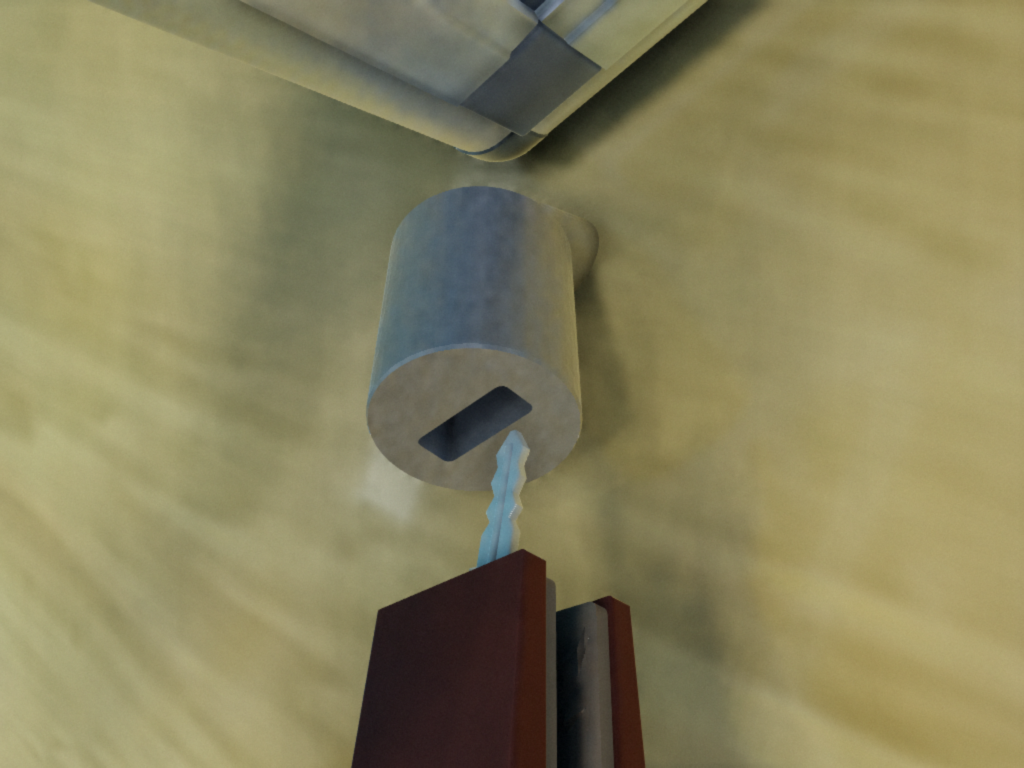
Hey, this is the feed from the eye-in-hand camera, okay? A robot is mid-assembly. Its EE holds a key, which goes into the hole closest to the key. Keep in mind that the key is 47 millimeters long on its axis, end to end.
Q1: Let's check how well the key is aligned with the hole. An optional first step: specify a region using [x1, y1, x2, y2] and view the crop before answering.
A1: [350, 230, 800, 680]
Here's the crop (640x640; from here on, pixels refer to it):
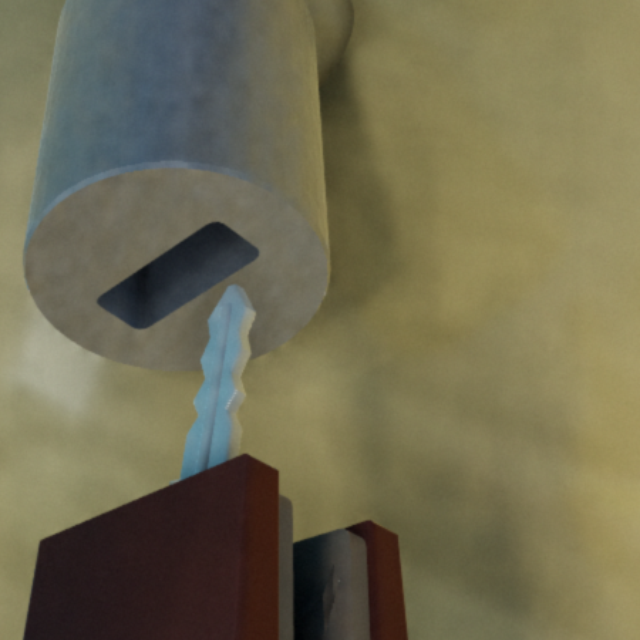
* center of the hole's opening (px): (176, 277)
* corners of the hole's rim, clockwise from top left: (92, 301), (216, 218), (264, 253), (140, 332)
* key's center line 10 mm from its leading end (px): (220, 388)
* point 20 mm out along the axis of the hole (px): (169, 445)
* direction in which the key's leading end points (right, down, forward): [0.13, -0.85, 0.52]
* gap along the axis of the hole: 8.7 mm
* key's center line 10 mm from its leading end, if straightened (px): (236, 375)
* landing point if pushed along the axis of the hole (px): (236, 218)
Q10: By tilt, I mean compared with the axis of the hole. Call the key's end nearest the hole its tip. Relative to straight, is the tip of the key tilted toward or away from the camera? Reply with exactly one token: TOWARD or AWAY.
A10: TOWARD
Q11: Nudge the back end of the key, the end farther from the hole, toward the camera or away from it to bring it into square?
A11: Toward the camera
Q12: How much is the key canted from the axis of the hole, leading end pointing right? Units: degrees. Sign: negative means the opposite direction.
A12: +7
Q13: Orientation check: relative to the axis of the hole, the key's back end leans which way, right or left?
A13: left
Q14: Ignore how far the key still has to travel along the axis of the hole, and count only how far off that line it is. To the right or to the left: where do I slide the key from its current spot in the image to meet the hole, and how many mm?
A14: To the left, 5.7 mm
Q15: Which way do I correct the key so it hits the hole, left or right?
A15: left
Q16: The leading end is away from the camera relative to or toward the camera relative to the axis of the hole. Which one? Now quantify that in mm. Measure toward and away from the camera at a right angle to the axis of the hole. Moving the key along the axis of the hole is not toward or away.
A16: 8.6 mm toward
